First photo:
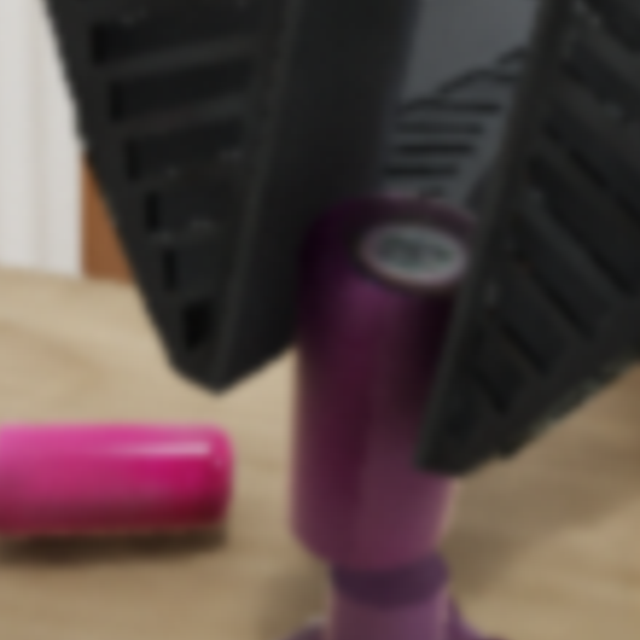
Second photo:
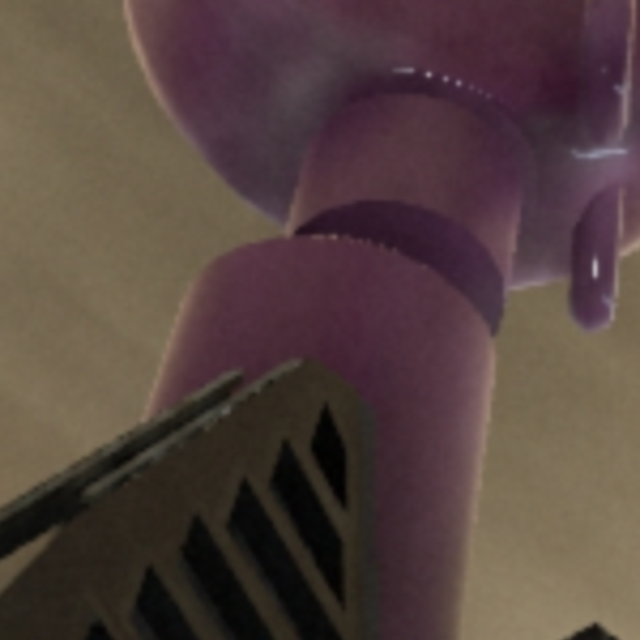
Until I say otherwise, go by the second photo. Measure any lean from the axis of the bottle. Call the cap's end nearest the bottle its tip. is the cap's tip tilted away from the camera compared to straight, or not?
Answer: no
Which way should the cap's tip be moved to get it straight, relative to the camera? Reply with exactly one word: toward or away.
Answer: away
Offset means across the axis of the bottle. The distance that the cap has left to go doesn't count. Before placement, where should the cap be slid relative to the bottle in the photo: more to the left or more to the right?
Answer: It should be slid more to the right.
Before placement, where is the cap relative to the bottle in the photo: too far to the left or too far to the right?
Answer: It's too far to the left.
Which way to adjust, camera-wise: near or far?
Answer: Far.
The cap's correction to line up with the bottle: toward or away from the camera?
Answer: Away
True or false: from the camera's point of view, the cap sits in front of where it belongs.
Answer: True
